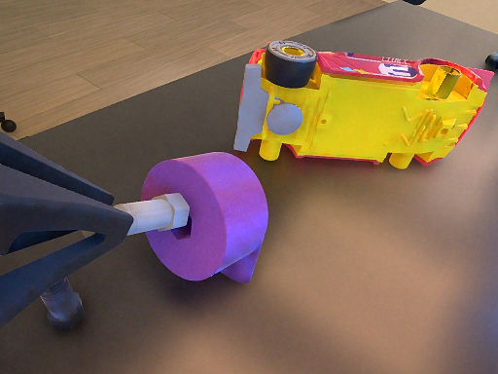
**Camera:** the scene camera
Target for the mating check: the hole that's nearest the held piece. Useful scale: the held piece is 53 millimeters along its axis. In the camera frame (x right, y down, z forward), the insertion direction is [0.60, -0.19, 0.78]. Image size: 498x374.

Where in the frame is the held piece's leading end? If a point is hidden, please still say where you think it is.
[176, 210]
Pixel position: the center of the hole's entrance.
[178, 221]
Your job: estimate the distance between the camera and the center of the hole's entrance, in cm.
20.4 cm
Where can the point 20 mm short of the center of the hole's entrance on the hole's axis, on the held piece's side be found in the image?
[150, 232]
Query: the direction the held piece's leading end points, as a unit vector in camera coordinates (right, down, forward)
[0.54, -0.07, 0.84]
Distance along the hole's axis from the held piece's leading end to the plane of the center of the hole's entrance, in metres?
0.0030 m
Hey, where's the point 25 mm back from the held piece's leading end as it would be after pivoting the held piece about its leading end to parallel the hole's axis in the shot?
[138, 222]
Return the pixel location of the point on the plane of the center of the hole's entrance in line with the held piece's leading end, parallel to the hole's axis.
[180, 209]
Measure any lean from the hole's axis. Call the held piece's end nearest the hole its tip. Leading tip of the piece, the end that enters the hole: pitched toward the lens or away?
Away
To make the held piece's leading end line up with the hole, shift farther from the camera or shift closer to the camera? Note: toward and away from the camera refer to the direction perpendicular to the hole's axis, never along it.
farther
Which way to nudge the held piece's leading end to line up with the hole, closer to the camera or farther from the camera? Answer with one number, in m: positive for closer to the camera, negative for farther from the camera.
-0.0049
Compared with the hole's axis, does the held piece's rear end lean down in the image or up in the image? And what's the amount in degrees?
up, 5.7°
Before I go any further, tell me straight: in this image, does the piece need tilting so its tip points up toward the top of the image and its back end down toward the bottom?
Yes
